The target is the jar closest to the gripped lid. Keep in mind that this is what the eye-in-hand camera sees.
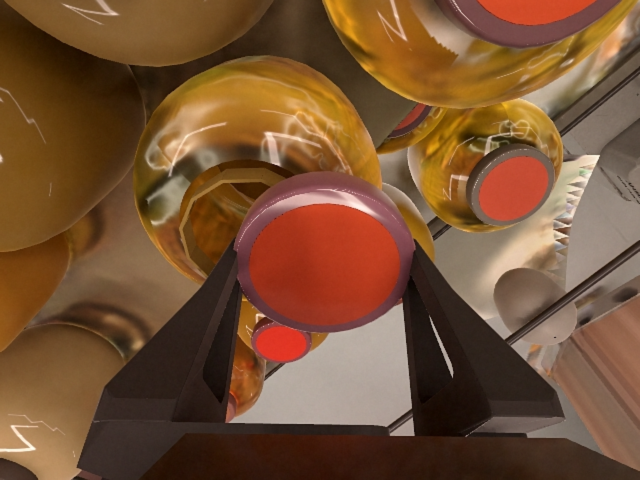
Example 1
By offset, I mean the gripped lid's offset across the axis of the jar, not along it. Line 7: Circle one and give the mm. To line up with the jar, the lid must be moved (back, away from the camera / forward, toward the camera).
Back, away from the camera, 4.9 mm
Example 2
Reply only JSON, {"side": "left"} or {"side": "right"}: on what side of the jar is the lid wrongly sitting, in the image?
{"side": "right"}
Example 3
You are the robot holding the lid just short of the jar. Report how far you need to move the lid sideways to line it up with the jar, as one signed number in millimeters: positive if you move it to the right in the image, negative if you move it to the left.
-32.2 mm
